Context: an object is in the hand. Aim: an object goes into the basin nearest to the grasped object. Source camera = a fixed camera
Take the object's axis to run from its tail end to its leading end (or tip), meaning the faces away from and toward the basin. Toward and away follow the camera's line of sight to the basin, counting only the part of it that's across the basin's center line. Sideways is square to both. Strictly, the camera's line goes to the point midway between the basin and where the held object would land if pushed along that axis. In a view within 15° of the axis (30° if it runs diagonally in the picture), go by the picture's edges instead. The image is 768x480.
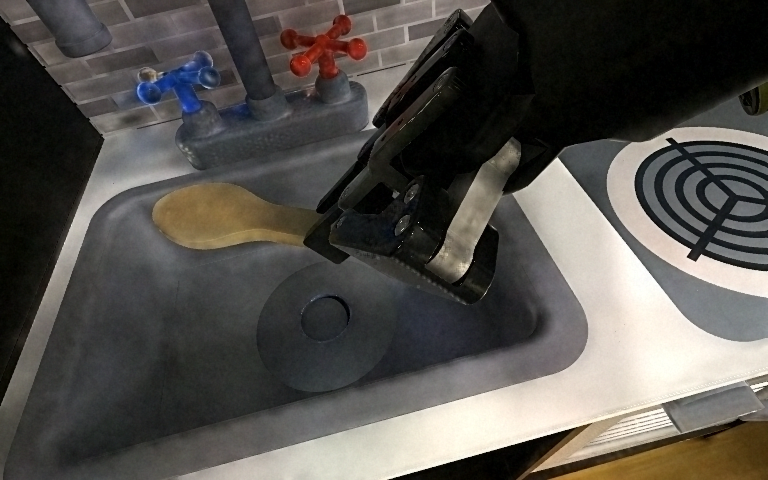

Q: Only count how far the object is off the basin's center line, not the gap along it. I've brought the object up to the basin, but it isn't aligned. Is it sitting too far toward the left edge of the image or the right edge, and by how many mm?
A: The right edge, 8.8 mm
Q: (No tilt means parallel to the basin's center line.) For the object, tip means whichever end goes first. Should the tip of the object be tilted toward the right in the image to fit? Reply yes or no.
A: yes
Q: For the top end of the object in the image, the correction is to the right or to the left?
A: left
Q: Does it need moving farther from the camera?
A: Yes.
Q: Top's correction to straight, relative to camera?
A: 4° away from the camera.
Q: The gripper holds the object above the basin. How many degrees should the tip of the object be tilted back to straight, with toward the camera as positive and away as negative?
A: +4°
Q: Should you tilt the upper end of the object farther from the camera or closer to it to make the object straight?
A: farther
